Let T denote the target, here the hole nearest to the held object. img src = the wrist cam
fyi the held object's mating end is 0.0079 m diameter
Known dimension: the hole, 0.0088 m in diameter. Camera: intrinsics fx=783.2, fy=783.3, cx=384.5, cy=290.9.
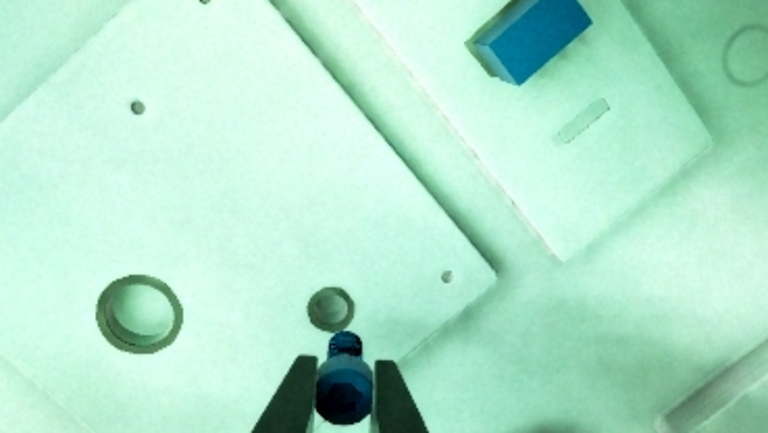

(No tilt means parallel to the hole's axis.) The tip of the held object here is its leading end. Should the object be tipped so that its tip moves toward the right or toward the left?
Its tip should move toward the left.
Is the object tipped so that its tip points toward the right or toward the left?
Its tip points toward the right.
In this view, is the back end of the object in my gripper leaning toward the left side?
Yes
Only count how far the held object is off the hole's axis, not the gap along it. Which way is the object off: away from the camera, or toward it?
toward
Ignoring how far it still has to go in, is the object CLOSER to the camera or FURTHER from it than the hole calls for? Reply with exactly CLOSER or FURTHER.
CLOSER
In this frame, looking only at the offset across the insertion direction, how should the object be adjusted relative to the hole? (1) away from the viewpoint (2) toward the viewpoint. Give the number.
1
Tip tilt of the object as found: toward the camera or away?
As found, the tip is tilted 2.0° away from the camera.
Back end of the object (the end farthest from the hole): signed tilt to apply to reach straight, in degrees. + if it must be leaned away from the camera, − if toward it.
2.0°
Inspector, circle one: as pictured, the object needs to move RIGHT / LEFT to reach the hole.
Left
